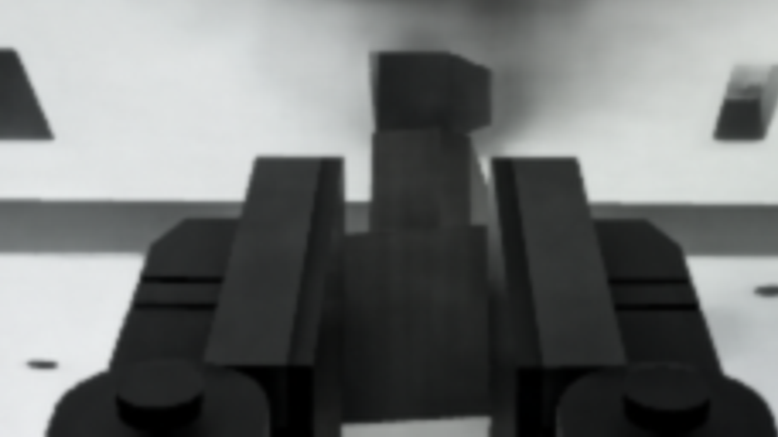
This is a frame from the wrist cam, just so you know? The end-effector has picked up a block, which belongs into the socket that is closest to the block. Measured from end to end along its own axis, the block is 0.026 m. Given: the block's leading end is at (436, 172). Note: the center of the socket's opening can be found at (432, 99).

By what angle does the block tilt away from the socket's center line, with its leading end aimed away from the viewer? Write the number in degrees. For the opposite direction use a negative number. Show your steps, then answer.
Leading end at (436, 172)
20 mm back along its center line: (434, 394)
If it were straight, that would be at (434, 401)
The difference has a component of 5.6 px toward the viewer
At about 3.28 px/mm, that's 5.6 / 3.28 = 1.7 mm
Its rear end leans asin(1.7 / 20) = 5° that way, so its leading end points away from the viewer
Final answer: 5
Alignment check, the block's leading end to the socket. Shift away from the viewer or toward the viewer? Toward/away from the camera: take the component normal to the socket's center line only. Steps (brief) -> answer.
Leading end at (436, 172), socket at (432, 99)
Gap along the axis ≈ 3.1 mm
Pushed straight in, it lands at (436, 139)
Its miss has a component of 39.8 px away from the viewer
Scale that way ≈ 4.49 px/mm
Offset = 39.8 / 4.49 = 8.9 mm
Final answer: Toward
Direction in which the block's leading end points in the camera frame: [0.00, -0.81, 0.59]
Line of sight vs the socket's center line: 67°
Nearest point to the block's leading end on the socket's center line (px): (432, 133)
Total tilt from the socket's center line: 5°
